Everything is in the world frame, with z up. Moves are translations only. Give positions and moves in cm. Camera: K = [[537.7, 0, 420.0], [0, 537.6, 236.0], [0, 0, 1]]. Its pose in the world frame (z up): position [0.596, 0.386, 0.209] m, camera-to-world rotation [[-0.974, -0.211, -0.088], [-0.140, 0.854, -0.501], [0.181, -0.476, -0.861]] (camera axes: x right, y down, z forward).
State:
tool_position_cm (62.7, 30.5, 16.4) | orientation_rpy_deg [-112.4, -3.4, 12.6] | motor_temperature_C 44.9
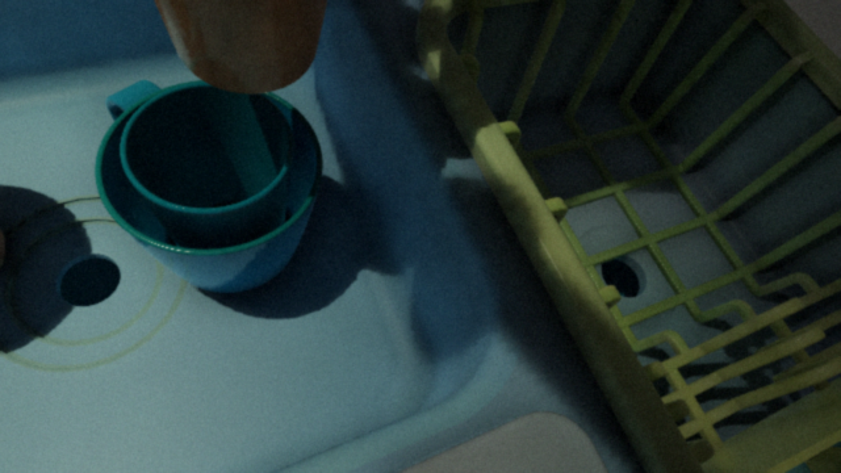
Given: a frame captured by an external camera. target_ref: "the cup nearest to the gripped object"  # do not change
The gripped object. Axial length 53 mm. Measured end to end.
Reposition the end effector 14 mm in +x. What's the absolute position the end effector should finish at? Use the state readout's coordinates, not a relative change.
(64.1, 30.5, 16.4)
